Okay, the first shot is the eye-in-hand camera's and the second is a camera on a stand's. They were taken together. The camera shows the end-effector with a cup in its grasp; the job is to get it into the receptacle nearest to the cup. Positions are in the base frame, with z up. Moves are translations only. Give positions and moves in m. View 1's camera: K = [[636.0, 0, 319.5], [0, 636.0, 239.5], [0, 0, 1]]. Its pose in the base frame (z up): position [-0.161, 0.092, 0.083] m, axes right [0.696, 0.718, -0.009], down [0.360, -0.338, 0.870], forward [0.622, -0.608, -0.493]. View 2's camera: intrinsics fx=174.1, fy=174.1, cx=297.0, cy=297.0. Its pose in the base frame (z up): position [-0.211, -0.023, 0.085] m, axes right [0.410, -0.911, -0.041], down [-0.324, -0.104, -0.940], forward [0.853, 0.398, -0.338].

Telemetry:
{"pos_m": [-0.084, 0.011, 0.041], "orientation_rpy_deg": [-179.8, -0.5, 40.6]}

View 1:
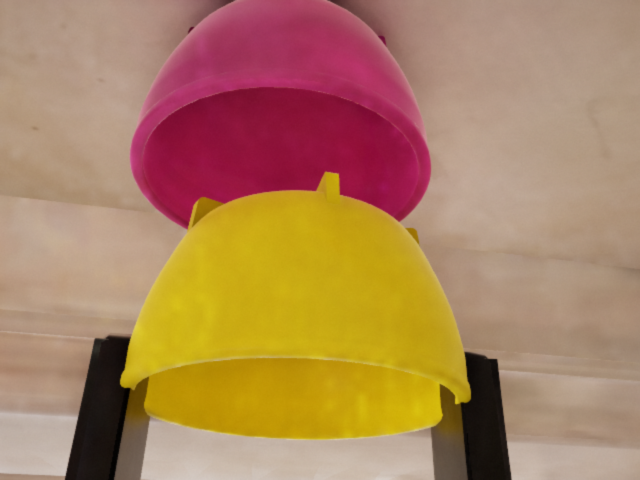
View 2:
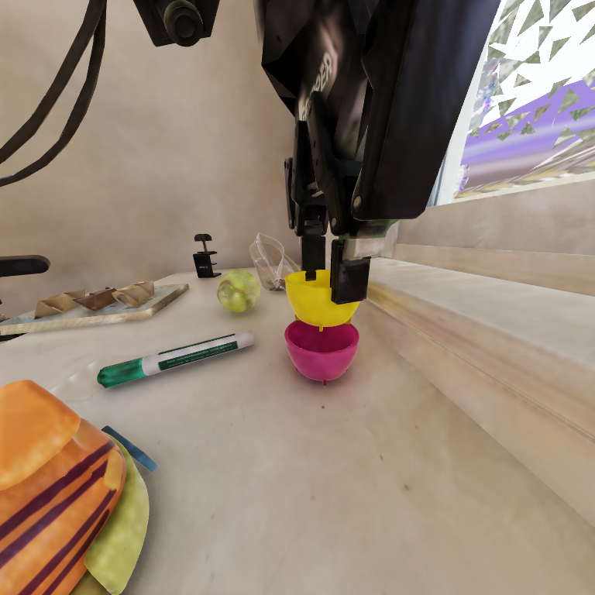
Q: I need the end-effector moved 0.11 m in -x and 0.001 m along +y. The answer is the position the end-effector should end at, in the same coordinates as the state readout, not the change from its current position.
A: [-0.194, 0.012, 0.041]
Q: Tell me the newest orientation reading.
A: [-179.8, -0.5, 40.6]
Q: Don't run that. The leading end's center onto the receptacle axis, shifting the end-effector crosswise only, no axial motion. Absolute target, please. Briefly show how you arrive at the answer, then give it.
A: Now at [-0.084, 0.011, 0.041]
Move by [-0.006, 0.000, 0.000]
x: -0.084 - 0.006 = -0.090
y: 0.011 + 0.000 = 0.011
z: 0.041 + 0.000 = 0.041
Answer: [-0.090, 0.011, 0.041]
